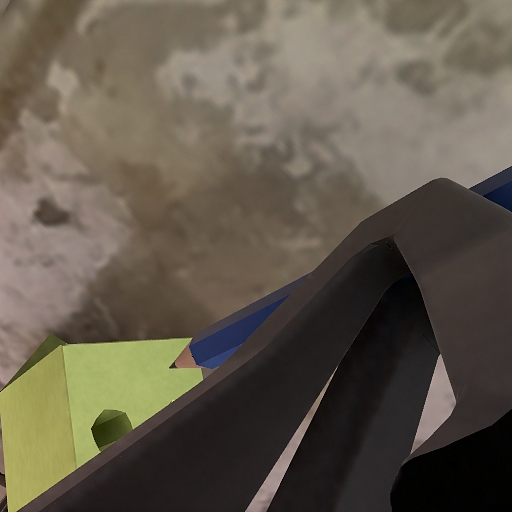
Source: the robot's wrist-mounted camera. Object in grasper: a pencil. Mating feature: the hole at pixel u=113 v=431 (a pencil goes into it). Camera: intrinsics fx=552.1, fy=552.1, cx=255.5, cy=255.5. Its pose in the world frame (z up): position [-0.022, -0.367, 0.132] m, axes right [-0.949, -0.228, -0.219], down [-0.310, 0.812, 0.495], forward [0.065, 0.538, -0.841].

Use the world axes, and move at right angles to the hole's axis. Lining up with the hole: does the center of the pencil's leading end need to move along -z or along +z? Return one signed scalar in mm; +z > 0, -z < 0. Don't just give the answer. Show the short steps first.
Move down in the image ≈ 7.1 mm, along [-0.69, 0.55, 0.47]
Move farther from the camera ≈ 0.4 mm, along [-0.52, 0.08, -0.85]
z: 7.1 × 0.47 + 0.4 × -0.85 = 3.0 mm
So: 3.0
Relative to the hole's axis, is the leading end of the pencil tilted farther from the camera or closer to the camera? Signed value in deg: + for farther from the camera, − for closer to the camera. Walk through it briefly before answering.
If it were straight, the pencil would be seen about 34° from end-on
It's seen about 40° from end-on
Its back end leans 40 - 34 = 6° farther from the camera, so its leading end points closer to the camera
So: -6
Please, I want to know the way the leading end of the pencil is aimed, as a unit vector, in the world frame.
[0.56, 0.81, -0.15]
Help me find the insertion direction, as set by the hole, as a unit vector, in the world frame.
[0.50, 0.83, -0.23]
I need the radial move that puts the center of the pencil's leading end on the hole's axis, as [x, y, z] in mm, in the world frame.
[-5.1, 3.9, 3.0]
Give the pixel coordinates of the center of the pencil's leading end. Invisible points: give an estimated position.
[169, 367]
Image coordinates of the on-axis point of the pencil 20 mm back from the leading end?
[235, 335]
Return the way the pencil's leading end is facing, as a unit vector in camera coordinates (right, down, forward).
[-0.68, 0.41, 0.60]
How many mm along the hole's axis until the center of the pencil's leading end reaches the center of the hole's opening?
32.6 mm
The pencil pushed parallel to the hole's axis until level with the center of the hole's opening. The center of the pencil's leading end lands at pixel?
[100, 404]
